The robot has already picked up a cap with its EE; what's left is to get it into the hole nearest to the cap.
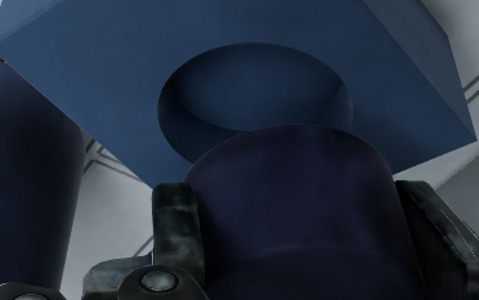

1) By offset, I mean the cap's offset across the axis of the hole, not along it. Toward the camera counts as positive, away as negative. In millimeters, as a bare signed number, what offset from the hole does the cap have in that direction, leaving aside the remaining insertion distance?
0.9
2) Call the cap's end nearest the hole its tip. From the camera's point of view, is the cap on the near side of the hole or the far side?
The near side.
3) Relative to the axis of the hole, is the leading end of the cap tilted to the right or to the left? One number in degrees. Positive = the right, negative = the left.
-6.1
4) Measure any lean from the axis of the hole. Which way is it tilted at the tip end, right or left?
left
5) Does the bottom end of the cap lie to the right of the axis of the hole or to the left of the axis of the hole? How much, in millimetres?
Right, 6.0 mm
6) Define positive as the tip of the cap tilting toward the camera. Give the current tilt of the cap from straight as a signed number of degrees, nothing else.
2.9
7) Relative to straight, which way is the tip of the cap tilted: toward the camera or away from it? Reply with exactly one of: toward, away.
toward
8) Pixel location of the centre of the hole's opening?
[253, 116]
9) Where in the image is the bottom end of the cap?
[283, 192]
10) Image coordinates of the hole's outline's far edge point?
[256, 180]
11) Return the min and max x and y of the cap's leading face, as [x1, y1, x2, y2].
[179, 121, 391, 251]
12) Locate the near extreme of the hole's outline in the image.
[250, 42]
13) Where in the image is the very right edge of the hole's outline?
[353, 115]
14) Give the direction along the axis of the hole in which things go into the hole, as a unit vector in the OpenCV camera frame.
[0.12, -0.64, 0.76]
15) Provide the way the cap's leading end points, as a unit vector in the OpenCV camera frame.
[0.01, -0.67, 0.74]
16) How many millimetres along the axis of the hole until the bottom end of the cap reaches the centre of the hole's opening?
22.5 mm
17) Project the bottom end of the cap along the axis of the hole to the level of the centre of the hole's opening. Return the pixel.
[280, 113]
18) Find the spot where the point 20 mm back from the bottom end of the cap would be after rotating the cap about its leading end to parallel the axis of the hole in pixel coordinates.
[287, 276]
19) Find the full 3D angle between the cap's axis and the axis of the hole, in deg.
6.8°
